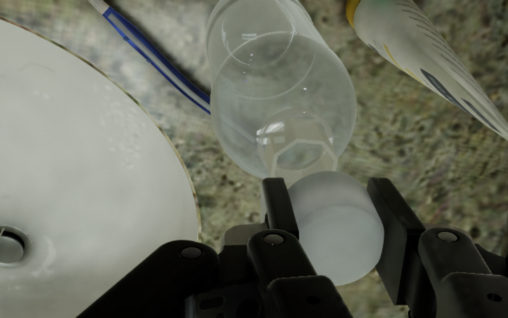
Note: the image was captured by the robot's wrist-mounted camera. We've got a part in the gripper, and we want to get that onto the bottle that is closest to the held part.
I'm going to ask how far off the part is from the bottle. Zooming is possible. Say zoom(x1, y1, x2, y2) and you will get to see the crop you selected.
zoom(200, 120, 370, 290)
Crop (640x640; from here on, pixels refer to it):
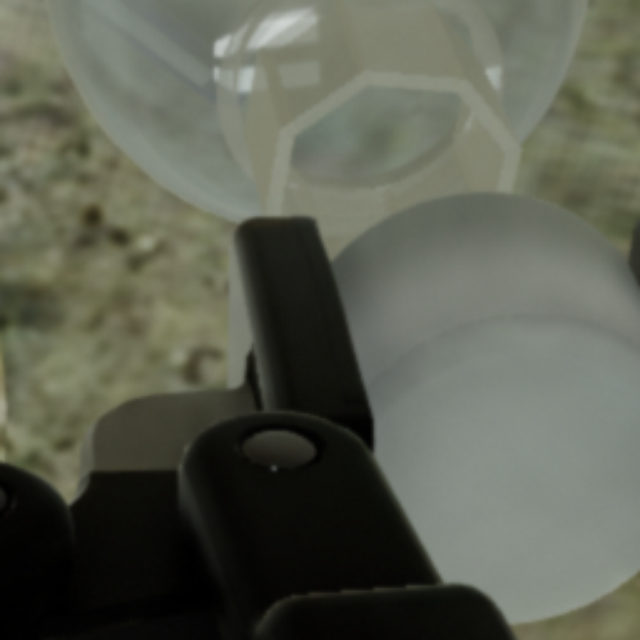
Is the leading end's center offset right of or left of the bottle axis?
right
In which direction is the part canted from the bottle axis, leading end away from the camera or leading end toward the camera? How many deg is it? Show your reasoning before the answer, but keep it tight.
If it were straight, the part would be seen about 37° from end-on
It's seen about 33° from end-on
Its rear end leans 37 - 33 = 4° toward the camera, so its leading end points away from the camera
Final answer: away, 4°
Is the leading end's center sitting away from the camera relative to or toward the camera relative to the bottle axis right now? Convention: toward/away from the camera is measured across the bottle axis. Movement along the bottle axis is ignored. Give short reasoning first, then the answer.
Leading end at (469, 348), bottle at (392, 184)
Gap along the axis ≈ 20.6 mm
Pushed straight on, it lands at (424, 218)
Its miss has a component of 41.7 px away from the camera
Scale that way ≈ 9.4 px/mm
Offset = 41.7 / 9.4 = 4.4 mm
Final answer: away
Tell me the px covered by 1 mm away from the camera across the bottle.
9.5
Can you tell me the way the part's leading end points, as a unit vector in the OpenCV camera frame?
[-0.06, -0.43, 0.90]
